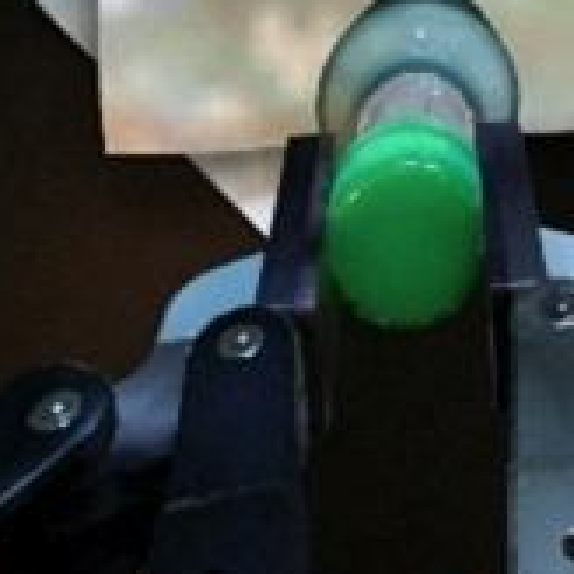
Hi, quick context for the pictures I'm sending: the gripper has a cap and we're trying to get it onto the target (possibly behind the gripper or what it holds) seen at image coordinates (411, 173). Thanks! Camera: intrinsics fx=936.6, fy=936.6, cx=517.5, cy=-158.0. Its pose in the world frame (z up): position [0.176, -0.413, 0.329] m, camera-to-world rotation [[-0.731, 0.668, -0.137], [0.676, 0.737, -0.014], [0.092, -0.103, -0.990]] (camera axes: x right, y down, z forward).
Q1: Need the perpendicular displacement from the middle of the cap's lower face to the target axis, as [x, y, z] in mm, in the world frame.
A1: [-1.6, -1.8, 0.0]
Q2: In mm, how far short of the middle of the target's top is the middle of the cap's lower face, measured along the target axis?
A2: Can't tell exactly from nearly end-on: roughly 0 to 13 mm. A side view would settle it.
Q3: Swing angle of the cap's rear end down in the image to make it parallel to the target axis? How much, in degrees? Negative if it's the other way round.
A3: -7
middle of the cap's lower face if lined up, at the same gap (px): (411, 176)
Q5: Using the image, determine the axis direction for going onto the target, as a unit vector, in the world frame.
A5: [0.00, 0.00, -1.00]
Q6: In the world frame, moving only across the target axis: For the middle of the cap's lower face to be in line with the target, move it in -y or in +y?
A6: -y
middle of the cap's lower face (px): (411, 191)
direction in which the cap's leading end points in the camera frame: [-0.08, -0.03, 1.00]
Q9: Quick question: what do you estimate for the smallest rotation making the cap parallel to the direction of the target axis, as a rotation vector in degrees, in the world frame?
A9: [5, -6, 0]
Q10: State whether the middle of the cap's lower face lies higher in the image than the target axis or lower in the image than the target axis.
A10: lower
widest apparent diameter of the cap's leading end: 157 px
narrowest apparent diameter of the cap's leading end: 151 px
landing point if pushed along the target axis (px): (411, 188)
